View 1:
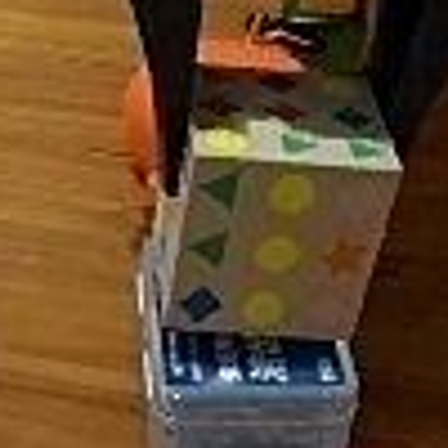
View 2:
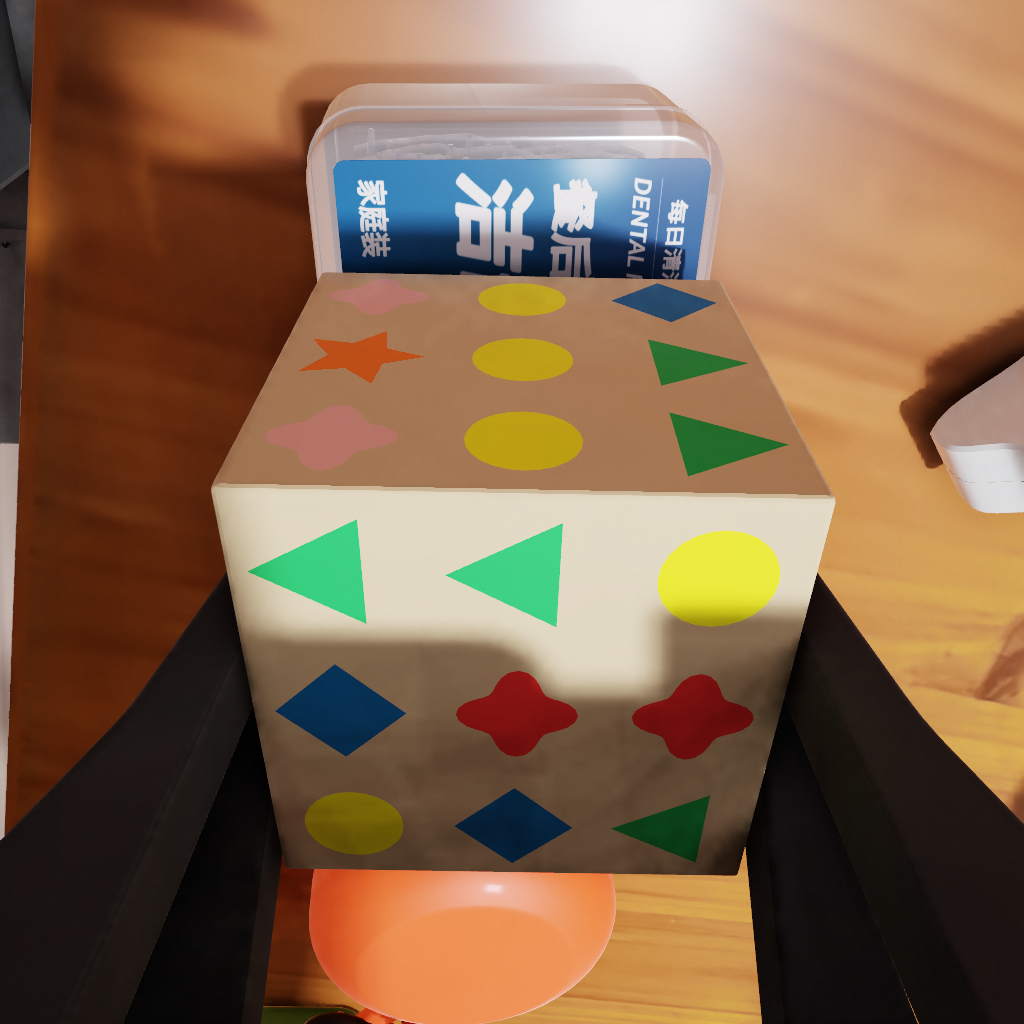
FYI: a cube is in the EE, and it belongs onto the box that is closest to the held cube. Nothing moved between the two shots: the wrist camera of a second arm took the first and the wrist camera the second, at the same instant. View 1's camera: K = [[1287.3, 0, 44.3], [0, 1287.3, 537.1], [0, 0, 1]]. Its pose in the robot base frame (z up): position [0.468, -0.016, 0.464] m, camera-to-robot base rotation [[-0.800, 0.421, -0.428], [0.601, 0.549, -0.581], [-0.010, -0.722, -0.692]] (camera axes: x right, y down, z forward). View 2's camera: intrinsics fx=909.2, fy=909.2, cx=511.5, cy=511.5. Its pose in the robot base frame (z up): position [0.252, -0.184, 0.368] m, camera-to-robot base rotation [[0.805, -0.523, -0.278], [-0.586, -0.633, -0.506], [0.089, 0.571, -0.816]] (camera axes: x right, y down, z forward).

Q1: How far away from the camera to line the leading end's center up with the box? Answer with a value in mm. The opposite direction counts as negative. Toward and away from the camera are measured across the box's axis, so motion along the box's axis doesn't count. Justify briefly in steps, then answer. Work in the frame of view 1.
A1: View 1: leading end at (247, 282), box at (243, 307)
View 2: leading end at (517, 448), box at (515, 418)
Let g be the gap along the axis, d the offset away from view 1's camera, and s the offset to the right in view 1
s ≈ 0.4 mm
In view 1 it looks 7.3 mm out along the axis: 0.84 g + 0.55 d = 7.3
In view 2 it looks 4.5 mm out along the axis: 0.49 g + 0.82 d - 0.3 s = 4.5
Solving: g = 8.2 mm, d = 0.7 mm
So: -0.7

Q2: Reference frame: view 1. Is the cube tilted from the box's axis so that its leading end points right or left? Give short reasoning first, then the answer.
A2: Leading end at (247, 282)
50 mm back along its center line: (282, 129)
If it were straight, that would be at (265, 127)
The difference has a component of 17.3 px right
At about 3.65 px/mm, that's 17.3 / 3.65 = 4.7 mm
Its rear end leans asin(4.7 / 50) = 5° that way, so its leading end points left
So: left
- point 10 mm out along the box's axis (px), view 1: (246, 279)
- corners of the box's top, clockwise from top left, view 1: (140, 232), (316, 231), (363, 394), (157, 396)
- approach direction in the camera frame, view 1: [0.01, 0.72, 0.69]
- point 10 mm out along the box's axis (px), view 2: (521, 450)
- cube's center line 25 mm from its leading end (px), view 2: (517, 544)
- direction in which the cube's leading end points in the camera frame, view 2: [0.00, -0.56, 0.83]
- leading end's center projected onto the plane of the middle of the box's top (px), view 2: (512, 421)
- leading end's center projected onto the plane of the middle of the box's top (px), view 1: (244, 306)

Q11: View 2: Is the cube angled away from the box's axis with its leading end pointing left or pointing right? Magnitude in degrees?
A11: 5° right

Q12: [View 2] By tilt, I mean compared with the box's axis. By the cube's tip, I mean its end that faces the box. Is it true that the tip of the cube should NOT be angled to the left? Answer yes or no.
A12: no

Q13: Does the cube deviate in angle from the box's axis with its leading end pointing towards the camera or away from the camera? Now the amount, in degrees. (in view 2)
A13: 2° away
